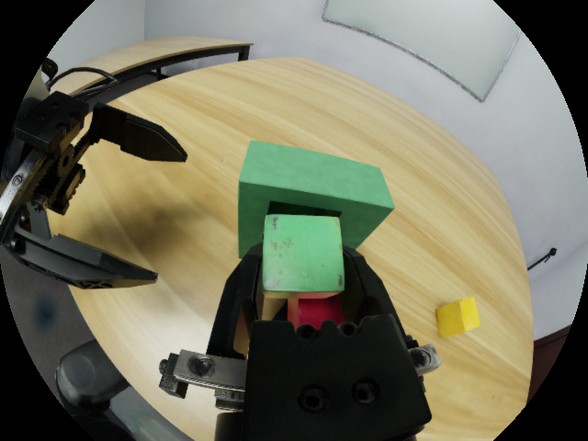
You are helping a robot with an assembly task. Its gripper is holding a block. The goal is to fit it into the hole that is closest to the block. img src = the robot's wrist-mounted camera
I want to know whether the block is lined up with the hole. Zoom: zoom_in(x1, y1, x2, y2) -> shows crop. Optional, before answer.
zoom_in(190, 150, 390, 350)
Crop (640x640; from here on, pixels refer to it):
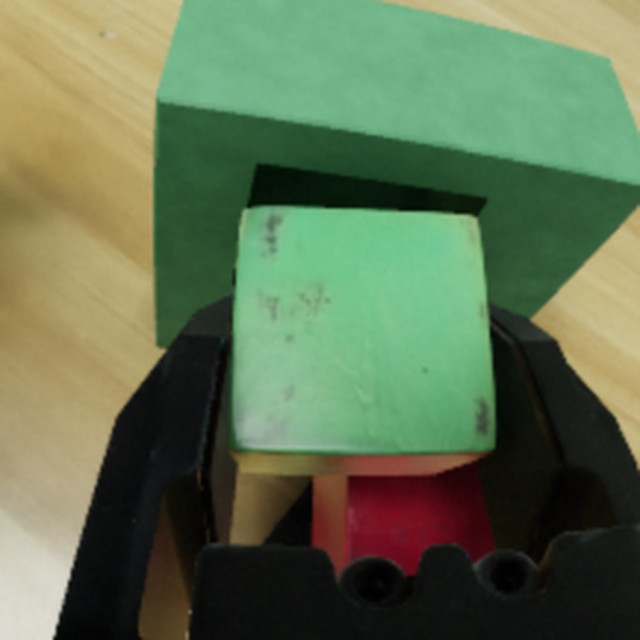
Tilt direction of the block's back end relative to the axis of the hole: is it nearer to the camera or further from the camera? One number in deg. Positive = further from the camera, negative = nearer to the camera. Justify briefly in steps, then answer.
Leading end at [349, 256]
30 mm back along its center line: [350, 413]
If it were straight, that would be at [350, 406]
The difference has a component of 9.2 px further from the camera
At about 1.91 px/mm, that's 9.2 / 1.91 = 4.8 mm
Its back end leans asin(4.8 / 30) = 9° that way, so its leading end points nearer to the camera
Final answer: 9
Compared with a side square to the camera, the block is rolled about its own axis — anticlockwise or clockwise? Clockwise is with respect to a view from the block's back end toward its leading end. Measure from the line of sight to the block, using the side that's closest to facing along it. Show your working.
Across its leading end, its midline runs from [244, 251] to [451, 259]
Square to the camera, that would run from [245, 256] to [453, 254]
So it's rolled about 7° clockwise
Final answer: Clockwise
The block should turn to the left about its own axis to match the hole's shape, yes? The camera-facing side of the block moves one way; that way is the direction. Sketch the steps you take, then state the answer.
Across its leading end, its midline runs from [244, 251] to [451, 259]
Matched to the hole, that would run from [244, 246] to [447, 264]
So it's rolled about 8° to the left
Final answer: No
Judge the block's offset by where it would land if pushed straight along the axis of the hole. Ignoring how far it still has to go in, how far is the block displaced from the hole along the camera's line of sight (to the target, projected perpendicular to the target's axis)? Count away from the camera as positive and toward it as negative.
-8.3 mm
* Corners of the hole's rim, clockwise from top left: [256, 162], [491, 198], [416, 307], [231, 285]
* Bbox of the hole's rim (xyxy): [231, 162, 491, 307]
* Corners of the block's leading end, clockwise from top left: [240, 202], [481, 213], [429, 294], [247, 288]
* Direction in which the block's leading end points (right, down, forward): [0.00, -0.90, 0.44]
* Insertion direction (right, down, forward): [0.01, -0.82, 0.58]
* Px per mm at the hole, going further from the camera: 2.7
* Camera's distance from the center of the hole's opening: 13.5 cm
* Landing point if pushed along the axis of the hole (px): [349, 222]
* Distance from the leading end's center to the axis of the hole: 8.3 mm
